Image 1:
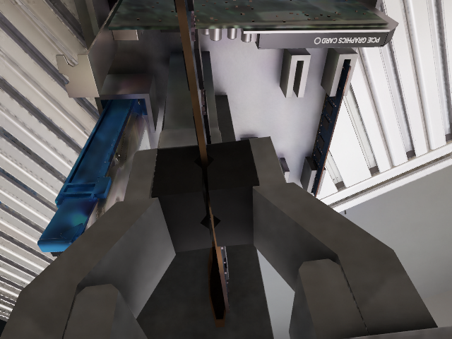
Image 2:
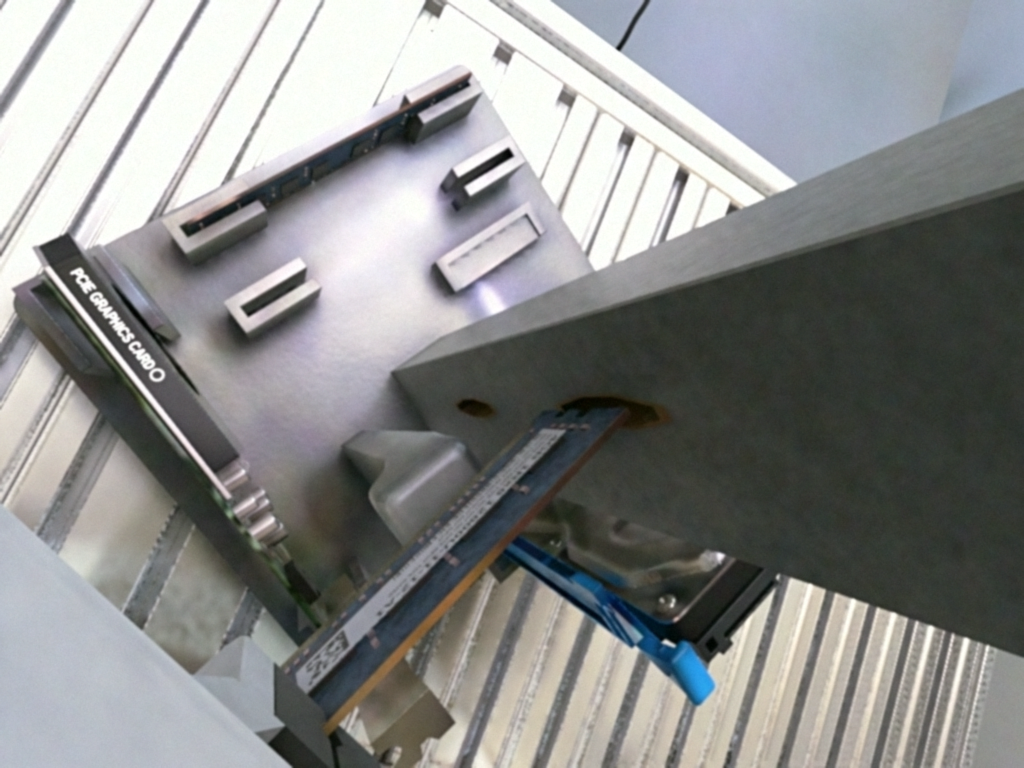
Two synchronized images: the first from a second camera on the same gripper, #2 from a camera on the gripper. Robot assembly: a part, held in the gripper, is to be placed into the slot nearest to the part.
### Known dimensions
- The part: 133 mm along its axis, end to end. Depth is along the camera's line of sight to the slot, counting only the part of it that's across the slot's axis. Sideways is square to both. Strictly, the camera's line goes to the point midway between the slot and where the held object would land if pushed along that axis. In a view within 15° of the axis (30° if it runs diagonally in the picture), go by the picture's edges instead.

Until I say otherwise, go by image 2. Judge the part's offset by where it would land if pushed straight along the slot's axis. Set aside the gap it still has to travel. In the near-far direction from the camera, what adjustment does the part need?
Move it farther from the camera.

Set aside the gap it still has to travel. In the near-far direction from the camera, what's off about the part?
It's too near the camera.

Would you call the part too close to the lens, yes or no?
Yes

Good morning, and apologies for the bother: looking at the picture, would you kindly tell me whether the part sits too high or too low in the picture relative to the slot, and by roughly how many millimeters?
Too high, by 2.4 mm

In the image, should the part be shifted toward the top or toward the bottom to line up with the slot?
Toward the bottom

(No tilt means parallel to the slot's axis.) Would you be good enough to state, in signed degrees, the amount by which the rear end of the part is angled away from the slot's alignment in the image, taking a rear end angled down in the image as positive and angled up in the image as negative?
+5°

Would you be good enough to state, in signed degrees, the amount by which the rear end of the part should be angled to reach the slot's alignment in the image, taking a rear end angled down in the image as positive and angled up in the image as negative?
-5°
